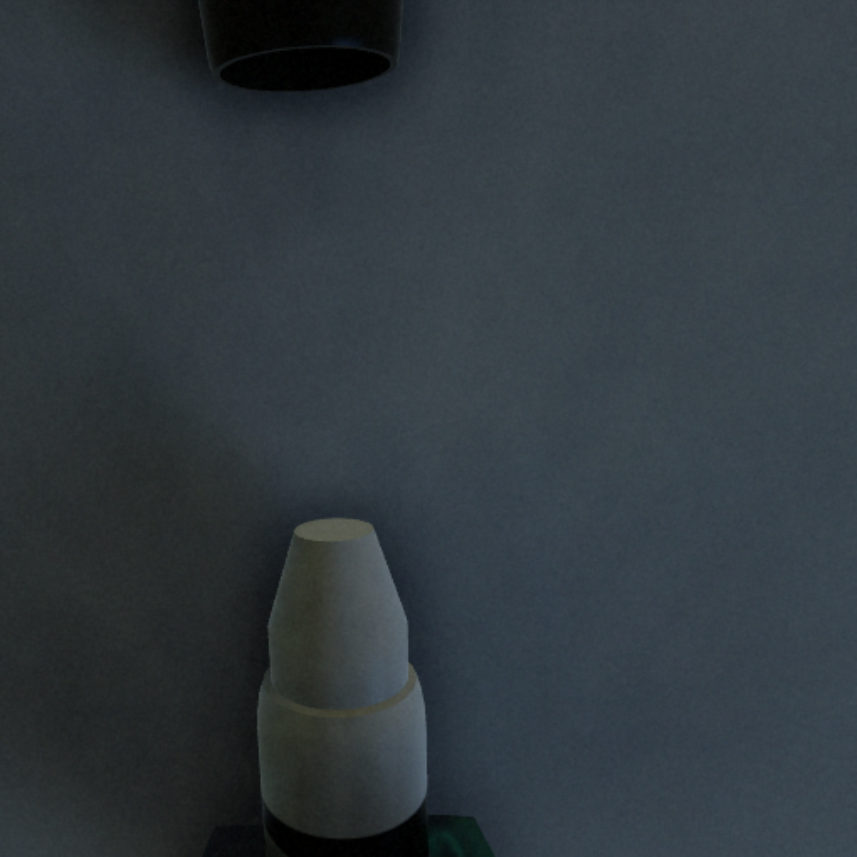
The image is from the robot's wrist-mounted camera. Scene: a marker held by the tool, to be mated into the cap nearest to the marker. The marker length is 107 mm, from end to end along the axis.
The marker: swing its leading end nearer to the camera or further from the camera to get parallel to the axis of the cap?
Nearer
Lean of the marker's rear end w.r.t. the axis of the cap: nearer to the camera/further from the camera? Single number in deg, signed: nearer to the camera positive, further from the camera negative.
5
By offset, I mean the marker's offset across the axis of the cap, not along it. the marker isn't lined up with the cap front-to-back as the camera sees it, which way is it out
forward, toward the camera
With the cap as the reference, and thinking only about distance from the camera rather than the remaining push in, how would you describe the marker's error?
Closer to the camera than the target
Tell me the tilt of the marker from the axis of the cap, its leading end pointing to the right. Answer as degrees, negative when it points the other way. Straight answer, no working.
1
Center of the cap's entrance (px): (305, 71)
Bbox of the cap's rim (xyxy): [219, 47, 390, 91]
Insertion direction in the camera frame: [-0.06, -0.95, -0.30]
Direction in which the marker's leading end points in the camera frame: [-0.04, -0.98, -0.21]
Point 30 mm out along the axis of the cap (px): (324, 413)
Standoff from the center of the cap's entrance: 41 mm
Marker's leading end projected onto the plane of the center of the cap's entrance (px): (307, 64)
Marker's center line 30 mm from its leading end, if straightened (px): (347, 775)
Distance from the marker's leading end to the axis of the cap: 2 mm
